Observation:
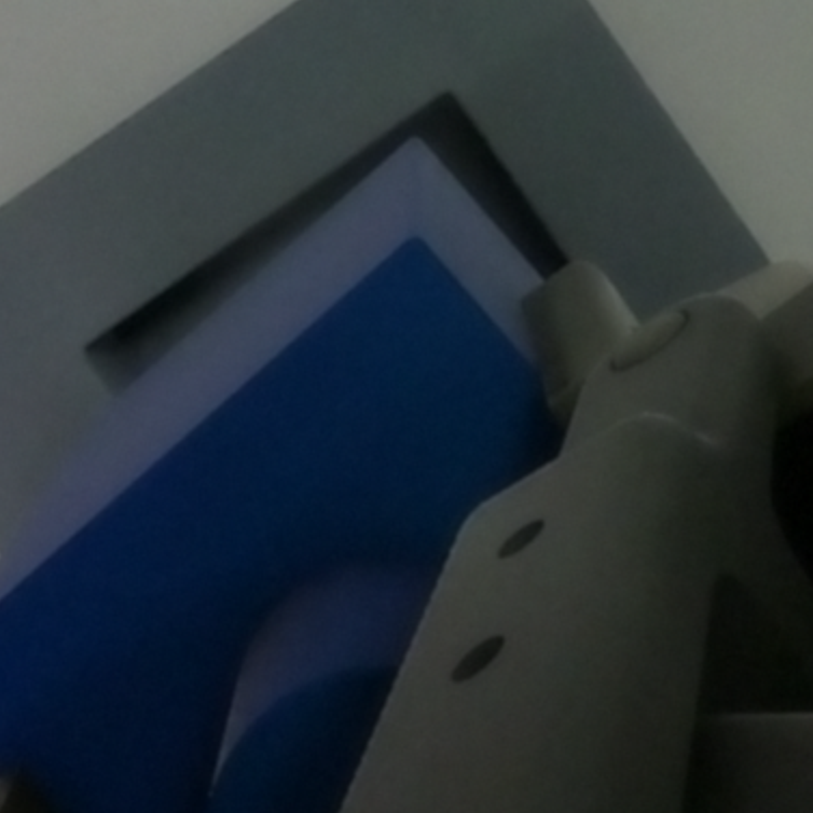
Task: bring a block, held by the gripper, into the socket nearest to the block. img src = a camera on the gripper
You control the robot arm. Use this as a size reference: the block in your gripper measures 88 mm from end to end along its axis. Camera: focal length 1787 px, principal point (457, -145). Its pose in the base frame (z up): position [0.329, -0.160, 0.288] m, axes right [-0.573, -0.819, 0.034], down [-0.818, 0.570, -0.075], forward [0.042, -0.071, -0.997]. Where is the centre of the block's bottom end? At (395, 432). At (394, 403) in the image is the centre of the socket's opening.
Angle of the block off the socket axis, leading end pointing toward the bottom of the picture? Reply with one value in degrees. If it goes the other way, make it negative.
-1
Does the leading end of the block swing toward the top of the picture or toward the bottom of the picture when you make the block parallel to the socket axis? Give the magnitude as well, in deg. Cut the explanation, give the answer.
Down, 1°
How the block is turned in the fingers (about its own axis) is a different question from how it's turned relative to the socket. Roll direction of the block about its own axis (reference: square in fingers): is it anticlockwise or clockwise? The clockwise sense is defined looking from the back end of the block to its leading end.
Anticlockwise
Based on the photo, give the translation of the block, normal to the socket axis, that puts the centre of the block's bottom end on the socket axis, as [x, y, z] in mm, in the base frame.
[-0.1, 0.3, 0.0]
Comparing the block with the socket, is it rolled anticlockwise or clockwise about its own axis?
Anticlockwise
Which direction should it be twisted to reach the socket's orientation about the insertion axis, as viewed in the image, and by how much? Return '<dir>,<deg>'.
clockwise,6
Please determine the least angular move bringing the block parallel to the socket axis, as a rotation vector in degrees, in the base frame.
[1, 0, 0]
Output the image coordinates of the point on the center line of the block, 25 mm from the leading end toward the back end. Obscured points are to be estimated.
(392, 504)
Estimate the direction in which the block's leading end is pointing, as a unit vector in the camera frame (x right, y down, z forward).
[-0.02, 0.06, 1.00]
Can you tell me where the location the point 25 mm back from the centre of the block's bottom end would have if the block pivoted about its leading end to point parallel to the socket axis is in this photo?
(395, 500)
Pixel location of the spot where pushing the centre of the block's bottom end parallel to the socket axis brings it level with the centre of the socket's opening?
(395, 401)
